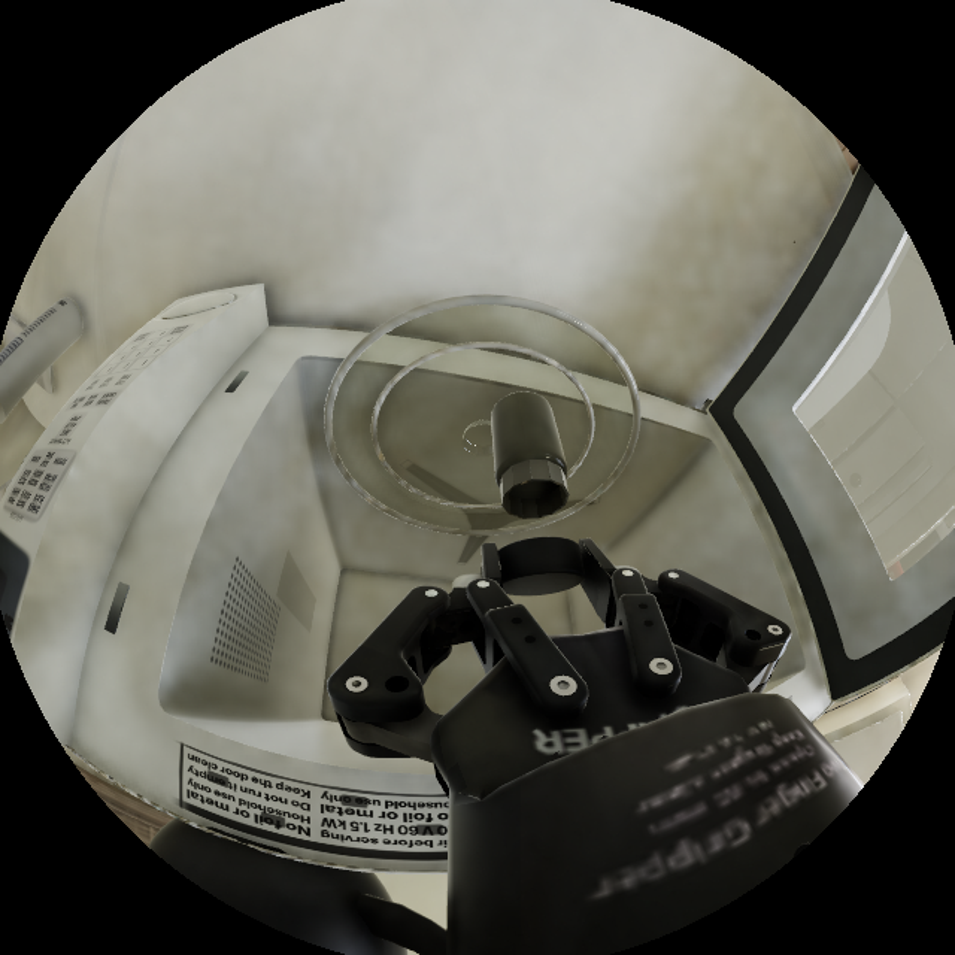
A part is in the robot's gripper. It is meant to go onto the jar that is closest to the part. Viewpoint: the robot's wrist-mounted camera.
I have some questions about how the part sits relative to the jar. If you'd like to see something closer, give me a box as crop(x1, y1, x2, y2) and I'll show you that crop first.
crop(460, 450, 620, 610)
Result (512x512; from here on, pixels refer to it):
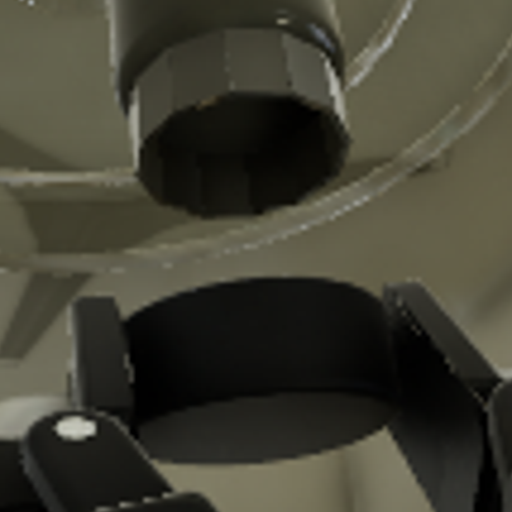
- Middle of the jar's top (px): (243, 159)
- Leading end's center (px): (249, 327)
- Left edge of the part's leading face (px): (112, 342)
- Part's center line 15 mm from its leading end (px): (258, 420)
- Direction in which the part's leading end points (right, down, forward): [-0.02, -0.83, 0.55]
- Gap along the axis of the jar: 31.1 mm
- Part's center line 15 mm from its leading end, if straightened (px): (260, 416)
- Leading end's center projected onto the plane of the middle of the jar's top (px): (227, 164)

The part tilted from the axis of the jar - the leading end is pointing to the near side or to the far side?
Near side

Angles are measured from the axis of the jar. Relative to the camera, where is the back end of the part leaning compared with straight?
Away from the camera
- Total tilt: 6.4°
